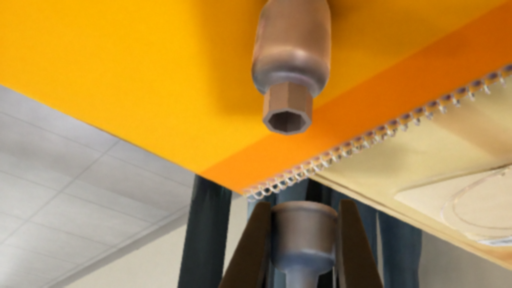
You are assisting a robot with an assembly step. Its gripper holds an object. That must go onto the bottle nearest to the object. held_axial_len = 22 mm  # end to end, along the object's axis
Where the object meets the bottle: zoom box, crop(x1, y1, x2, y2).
crop(200, 18, 470, 288)
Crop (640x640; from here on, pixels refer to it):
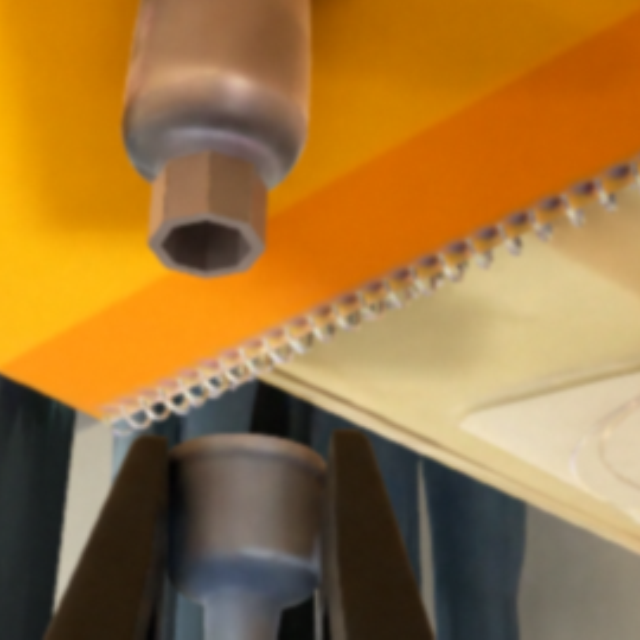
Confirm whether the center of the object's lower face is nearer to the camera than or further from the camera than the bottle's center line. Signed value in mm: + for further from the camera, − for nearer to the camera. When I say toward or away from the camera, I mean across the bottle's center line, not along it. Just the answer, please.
7.8
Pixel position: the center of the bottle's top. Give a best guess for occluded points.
(206, 247)
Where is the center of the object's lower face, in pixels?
(244, 466)
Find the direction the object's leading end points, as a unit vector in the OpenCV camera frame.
[0.08, -0.85, 0.52]
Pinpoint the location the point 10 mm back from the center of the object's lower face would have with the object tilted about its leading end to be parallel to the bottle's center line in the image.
(241, 557)
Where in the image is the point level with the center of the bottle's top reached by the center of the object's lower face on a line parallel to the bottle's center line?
(250, 287)
